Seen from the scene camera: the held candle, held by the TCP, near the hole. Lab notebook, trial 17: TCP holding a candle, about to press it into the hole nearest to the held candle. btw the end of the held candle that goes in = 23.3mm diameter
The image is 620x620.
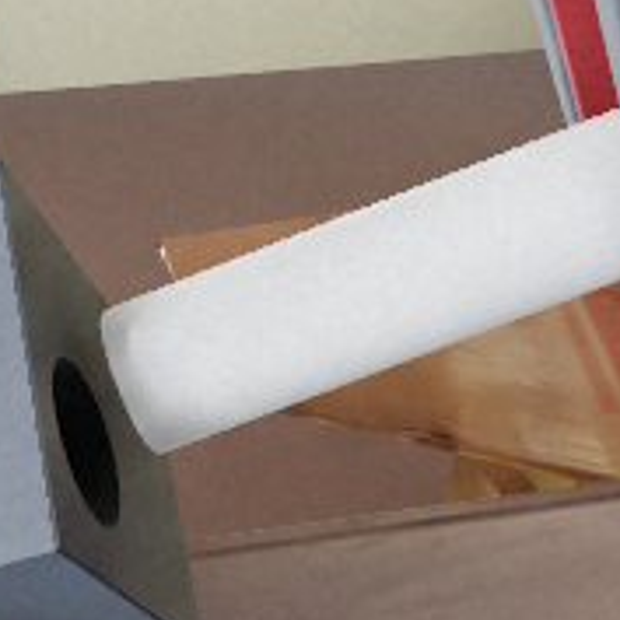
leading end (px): [129, 384]
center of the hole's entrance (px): [88, 443]
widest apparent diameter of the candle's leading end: 154 px
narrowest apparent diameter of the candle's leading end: 26 px
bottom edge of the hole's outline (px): [113, 527]
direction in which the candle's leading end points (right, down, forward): [-0.94, 0.34, 0.10]
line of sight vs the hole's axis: 75°
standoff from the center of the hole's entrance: 6.5 mm
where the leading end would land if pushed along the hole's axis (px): [89, 395]
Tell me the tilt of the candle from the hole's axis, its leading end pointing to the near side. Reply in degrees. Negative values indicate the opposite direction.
3
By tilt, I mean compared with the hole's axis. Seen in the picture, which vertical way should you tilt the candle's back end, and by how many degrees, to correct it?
Down, 5°
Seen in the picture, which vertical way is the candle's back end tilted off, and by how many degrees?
Up, 5°
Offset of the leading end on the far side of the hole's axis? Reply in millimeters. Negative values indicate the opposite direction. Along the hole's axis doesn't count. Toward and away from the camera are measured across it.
8.9
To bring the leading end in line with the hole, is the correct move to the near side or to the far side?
near side
